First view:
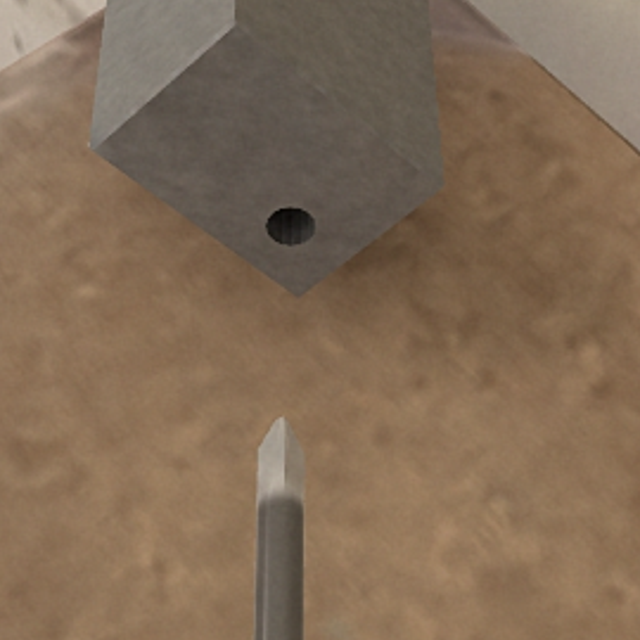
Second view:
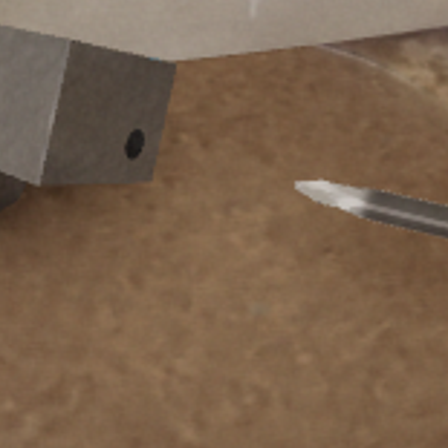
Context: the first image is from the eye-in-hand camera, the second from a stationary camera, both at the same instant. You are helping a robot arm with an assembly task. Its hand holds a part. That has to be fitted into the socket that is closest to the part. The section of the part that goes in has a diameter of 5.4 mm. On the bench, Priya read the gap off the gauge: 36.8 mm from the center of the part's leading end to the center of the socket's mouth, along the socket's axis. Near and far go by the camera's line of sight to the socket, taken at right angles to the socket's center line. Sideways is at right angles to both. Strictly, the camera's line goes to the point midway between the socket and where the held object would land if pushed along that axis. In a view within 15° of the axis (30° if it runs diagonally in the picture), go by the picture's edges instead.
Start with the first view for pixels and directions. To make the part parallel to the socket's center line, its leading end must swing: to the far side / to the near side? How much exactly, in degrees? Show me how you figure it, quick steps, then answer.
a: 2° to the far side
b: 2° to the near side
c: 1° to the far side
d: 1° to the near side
Leading end at (281, 419)
30 mm back along its center line: (278, 629)
If it were straight, that would be at (280, 624)
The difference has a component of 4.8 px to the far side
At about 5.94 px/mm, that's 4.8 / 5.94 = 0.8 mm
Its back end leans asin(0.8 / 30) = 2° that way, so its leading end points to the near side
=> a
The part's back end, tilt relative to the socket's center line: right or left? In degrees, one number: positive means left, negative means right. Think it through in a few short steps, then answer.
Leading end at (281, 419)
30 mm back along its center line: (278, 629)
If it were straight, that would be at (280, 624)
The difference has a component of 2.4 px left
At about 9.52 px/mm, that's 2.4 / 9.52 = 0.3 mm
Its back end leans asin(0.3 / 30) = 1° that way, so its leading end points right
=> 1
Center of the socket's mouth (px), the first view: (290, 226)
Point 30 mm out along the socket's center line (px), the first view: (290, 389)
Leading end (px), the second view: (295, 185)
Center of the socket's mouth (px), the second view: (134, 144)
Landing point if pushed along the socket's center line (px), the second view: (130, 141)
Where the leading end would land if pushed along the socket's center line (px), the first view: (283, 216)
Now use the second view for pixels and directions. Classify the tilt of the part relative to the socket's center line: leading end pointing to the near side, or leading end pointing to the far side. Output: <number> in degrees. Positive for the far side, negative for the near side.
-1
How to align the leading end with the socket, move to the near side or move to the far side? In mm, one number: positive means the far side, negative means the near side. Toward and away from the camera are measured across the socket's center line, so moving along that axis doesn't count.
2.0
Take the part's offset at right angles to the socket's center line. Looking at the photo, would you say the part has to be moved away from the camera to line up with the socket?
Yes
